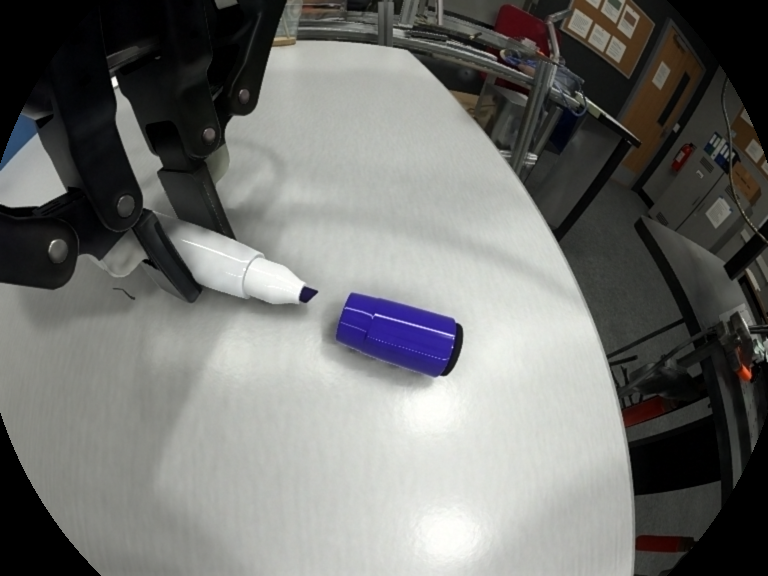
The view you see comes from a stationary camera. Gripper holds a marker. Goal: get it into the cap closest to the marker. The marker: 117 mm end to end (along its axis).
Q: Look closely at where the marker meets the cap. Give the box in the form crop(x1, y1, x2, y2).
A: crop(240, 230, 390, 380)
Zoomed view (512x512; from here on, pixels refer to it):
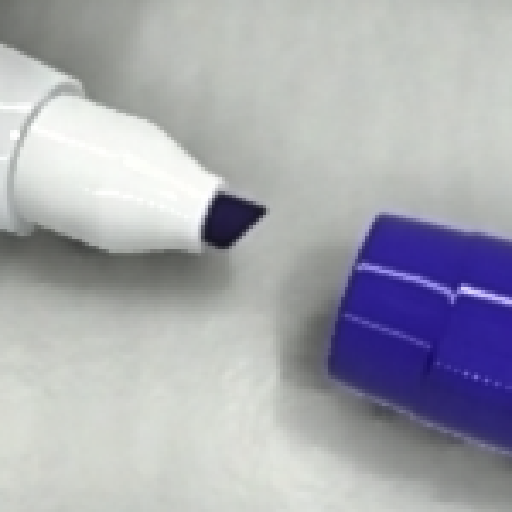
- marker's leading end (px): (263,224)
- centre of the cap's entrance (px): (354,295)
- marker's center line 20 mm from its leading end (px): (65,152)
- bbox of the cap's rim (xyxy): [329, 222, 378, 367]
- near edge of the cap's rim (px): (345,294)
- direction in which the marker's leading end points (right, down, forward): [0.95, 0.32, 0.00]
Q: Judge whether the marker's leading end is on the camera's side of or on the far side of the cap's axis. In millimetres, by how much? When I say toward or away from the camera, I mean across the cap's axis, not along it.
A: Can't tell exactly from this view: probably between 6.0 mm to the camera's side and 6.0 mm to the far side. A closer look or another angle would help.
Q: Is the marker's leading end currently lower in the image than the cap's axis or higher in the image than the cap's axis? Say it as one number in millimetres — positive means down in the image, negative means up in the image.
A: -3.2
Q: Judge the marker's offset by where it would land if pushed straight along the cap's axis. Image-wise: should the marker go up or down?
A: Down
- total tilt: 1°
